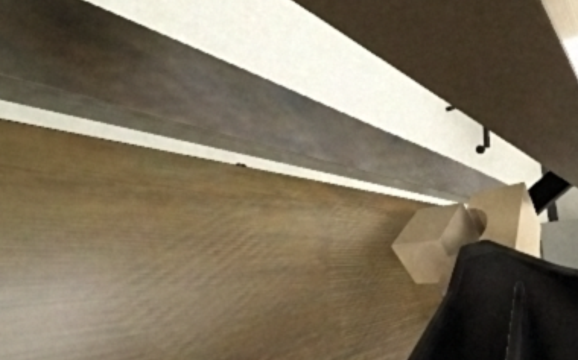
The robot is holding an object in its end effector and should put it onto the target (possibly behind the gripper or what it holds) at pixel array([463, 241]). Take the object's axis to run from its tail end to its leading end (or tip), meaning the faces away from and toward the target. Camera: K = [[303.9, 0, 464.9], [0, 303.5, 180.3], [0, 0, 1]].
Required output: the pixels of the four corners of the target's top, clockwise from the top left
[462, 199], [483, 241], [465, 286], [438, 241]
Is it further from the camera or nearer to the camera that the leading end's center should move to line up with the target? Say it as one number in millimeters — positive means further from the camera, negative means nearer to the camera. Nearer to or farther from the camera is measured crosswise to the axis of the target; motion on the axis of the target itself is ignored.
+3.1
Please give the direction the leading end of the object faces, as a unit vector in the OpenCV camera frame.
[-0.89, 0.22, 0.39]
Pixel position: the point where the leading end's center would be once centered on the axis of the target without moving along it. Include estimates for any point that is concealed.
[471, 240]
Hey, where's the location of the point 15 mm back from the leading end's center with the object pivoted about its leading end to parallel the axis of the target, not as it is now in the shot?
[498, 252]
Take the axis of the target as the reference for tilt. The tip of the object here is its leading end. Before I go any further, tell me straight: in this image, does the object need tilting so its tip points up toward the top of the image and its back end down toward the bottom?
Yes
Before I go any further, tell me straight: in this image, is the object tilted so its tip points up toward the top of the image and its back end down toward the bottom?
No
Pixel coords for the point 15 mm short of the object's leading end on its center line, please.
[499, 250]
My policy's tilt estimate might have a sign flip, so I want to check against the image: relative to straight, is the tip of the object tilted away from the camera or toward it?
The tip is tilted toward the camera.
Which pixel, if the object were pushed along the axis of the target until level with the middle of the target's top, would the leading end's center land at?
[461, 254]
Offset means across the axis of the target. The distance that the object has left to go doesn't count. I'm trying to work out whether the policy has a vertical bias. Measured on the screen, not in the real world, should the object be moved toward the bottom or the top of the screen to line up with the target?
Top
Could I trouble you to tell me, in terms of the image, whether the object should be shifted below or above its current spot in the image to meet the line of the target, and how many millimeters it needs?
Above, 6.2 mm
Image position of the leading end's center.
[469, 254]
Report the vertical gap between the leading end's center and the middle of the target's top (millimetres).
4.5
